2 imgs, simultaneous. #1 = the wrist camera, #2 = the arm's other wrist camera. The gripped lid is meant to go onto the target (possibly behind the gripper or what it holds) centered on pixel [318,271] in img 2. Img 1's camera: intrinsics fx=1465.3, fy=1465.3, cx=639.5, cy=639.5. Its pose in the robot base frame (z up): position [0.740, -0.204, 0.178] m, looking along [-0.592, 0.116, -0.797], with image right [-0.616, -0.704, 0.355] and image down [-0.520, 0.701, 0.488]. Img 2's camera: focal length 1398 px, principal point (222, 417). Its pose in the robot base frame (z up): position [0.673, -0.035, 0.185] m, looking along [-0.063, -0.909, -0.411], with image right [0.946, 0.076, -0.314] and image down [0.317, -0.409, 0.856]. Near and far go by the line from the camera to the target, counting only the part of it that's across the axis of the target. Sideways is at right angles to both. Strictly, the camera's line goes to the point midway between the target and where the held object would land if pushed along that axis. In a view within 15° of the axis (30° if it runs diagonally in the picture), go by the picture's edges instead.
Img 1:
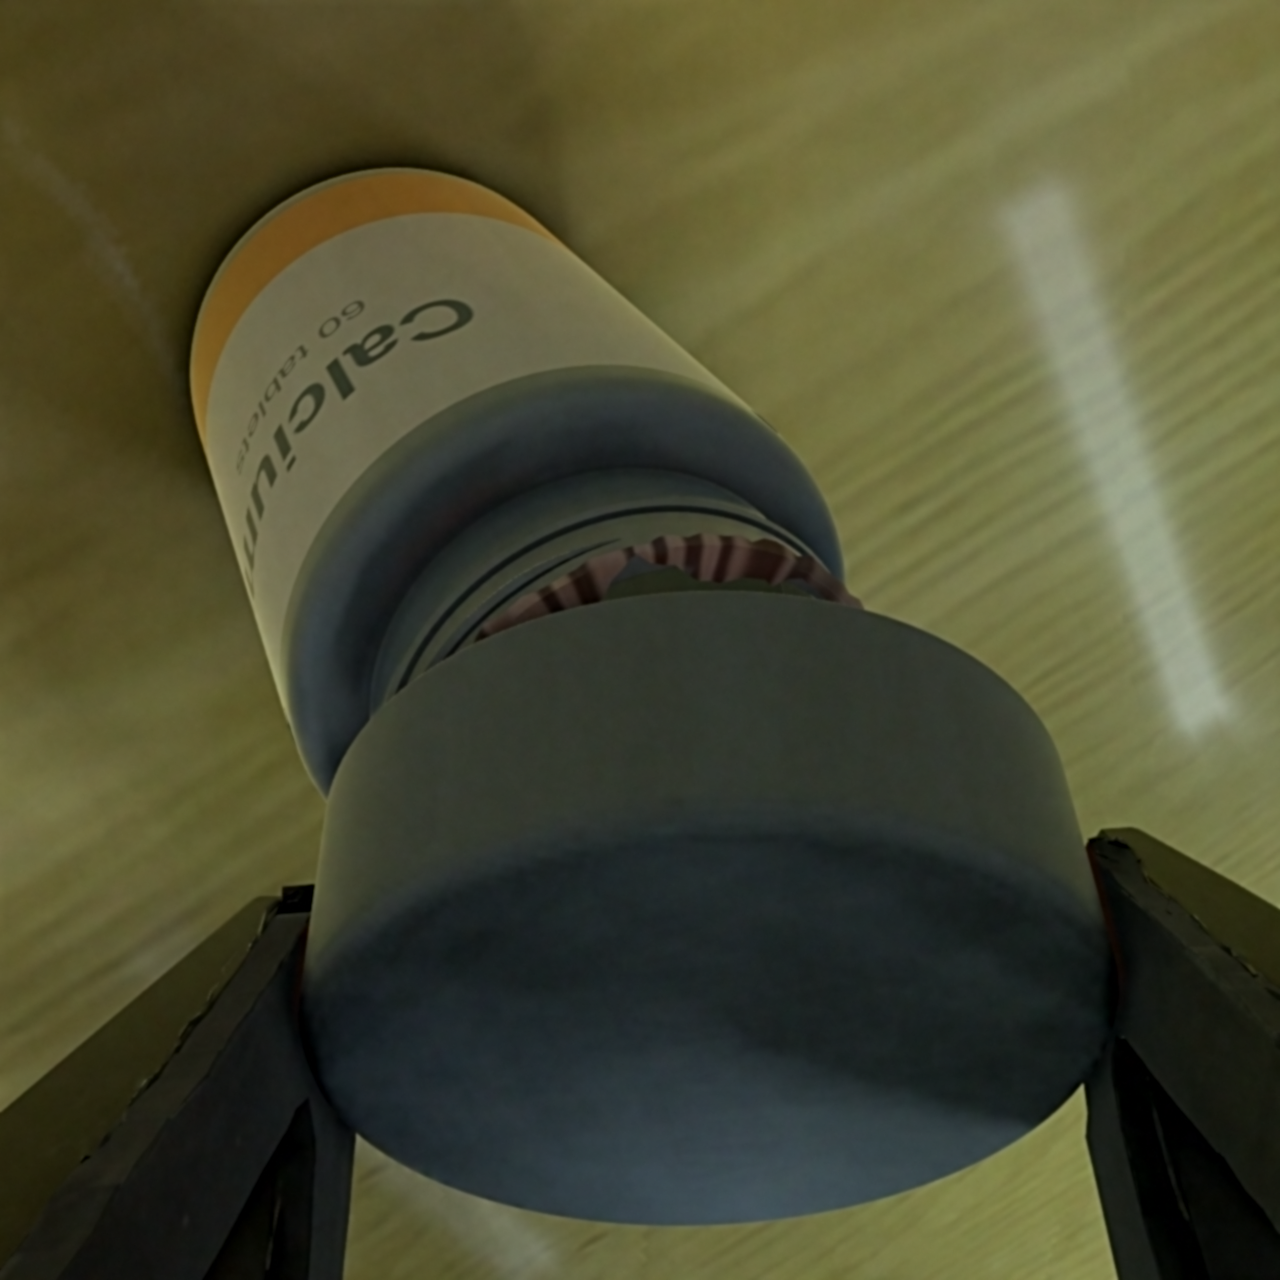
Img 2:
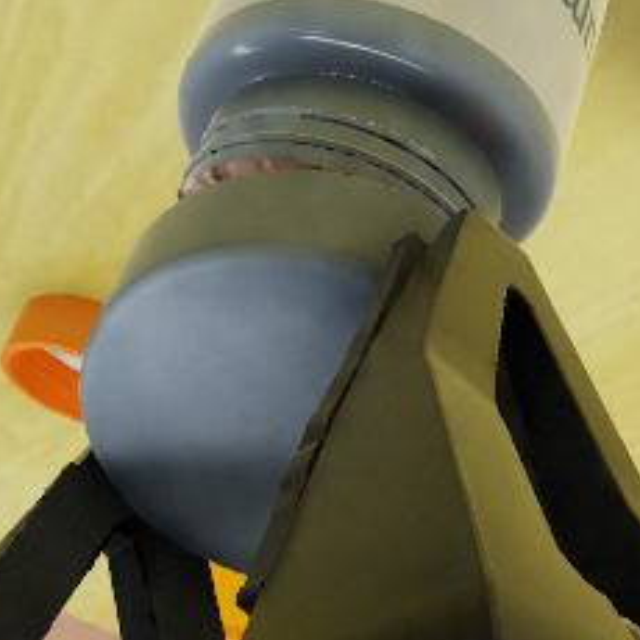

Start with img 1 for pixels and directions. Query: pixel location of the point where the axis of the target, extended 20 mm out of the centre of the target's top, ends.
(775, 947)
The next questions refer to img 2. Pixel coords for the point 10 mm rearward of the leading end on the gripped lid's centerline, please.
(299, 403)
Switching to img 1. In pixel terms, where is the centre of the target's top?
(663, 776)
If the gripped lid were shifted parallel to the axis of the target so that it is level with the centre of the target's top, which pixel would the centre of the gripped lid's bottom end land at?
(638, 761)
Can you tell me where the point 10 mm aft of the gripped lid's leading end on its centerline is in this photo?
(703, 977)
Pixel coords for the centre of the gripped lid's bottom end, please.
(695, 851)
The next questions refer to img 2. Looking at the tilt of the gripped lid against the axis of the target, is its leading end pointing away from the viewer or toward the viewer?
Away
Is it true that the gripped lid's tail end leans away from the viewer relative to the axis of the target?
No
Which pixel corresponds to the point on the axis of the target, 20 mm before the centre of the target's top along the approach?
(270, 407)
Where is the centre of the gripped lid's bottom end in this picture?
(314, 352)
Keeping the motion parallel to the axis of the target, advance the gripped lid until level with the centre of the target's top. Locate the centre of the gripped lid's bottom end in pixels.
(340, 277)
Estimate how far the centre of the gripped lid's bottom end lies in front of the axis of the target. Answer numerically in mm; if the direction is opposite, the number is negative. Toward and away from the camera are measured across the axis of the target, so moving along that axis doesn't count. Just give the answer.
0
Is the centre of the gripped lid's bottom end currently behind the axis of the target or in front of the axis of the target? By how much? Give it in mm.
0 mm
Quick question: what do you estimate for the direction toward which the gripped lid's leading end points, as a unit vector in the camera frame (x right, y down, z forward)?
[0.23, -0.63, 0.74]
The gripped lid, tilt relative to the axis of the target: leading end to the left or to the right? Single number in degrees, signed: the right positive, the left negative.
-1
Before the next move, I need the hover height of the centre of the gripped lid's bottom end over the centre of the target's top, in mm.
11
